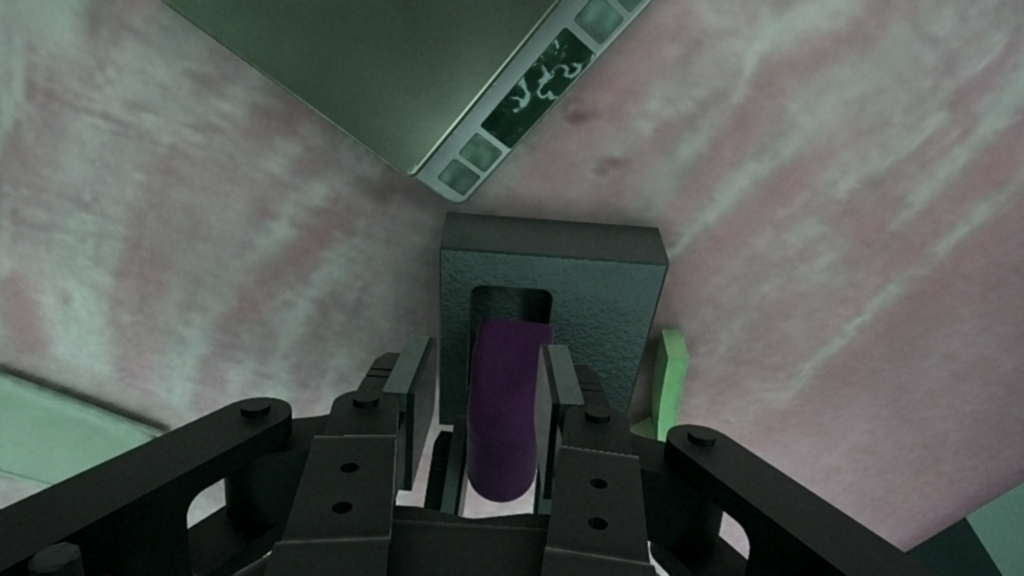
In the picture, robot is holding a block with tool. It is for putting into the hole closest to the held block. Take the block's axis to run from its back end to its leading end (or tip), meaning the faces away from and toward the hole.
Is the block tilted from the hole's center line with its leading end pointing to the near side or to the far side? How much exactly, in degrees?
Near side, 4°
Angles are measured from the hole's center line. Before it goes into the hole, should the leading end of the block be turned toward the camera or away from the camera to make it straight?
away
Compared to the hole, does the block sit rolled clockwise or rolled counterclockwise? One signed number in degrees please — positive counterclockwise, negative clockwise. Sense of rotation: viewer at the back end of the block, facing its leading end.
1
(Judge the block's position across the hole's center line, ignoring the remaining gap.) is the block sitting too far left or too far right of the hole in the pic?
too far right
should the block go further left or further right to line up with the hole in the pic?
further left
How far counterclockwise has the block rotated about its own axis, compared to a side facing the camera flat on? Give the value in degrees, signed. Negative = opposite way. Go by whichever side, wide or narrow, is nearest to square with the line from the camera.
3
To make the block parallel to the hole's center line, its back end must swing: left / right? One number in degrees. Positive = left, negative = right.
-5
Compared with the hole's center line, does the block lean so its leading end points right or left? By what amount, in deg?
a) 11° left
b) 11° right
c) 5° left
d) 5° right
d
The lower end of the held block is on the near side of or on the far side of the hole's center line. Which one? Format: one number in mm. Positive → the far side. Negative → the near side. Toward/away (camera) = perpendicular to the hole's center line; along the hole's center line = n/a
4.9
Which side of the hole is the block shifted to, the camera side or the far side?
The far side, 4.9 mm.
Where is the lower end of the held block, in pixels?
(512, 377)
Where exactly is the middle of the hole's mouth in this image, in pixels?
(506, 353)
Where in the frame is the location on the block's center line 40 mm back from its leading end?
(499, 465)
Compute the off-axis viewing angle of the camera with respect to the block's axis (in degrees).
50°
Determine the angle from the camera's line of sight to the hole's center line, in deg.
43°
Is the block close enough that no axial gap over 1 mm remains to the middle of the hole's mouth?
No
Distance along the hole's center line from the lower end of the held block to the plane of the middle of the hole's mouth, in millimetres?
8.1 mm
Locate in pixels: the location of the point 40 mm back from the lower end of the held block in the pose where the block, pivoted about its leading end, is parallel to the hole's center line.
(510, 461)
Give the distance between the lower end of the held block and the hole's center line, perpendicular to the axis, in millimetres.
5.7 mm
